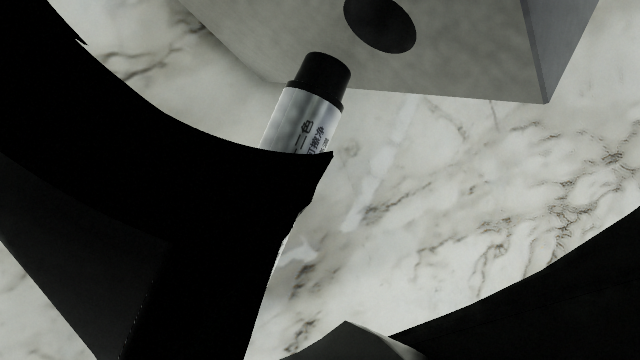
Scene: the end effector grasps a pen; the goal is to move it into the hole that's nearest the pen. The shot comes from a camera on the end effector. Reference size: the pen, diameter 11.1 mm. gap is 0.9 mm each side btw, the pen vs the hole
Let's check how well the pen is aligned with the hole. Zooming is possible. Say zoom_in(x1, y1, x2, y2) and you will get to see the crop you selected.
zoom_in(240, 0, 480, 240)
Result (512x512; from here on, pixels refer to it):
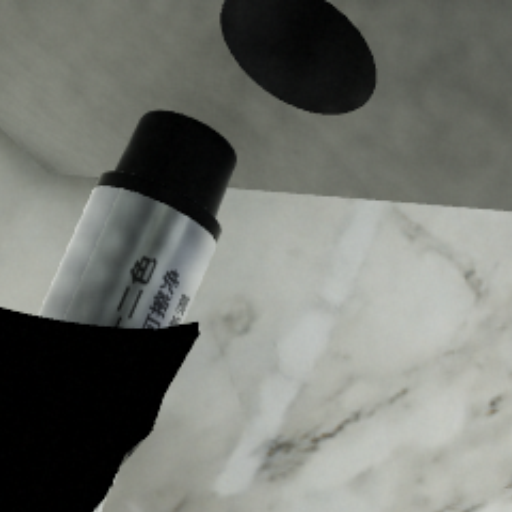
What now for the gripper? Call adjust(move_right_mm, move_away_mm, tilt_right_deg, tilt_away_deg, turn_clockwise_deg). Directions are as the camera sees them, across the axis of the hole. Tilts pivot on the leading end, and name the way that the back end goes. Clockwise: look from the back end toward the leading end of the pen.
adjust(3.5, -8.1, -8, -5, 0)
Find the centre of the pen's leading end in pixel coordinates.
[190, 137]
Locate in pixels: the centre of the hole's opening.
[295, 53]
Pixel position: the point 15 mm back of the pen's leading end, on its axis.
[119, 300]
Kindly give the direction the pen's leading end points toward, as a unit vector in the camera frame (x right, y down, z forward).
[0.39, -0.92, 0.06]
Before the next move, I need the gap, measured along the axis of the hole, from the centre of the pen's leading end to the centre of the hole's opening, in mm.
6.3 mm
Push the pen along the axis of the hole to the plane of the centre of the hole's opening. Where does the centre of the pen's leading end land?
[227, 77]
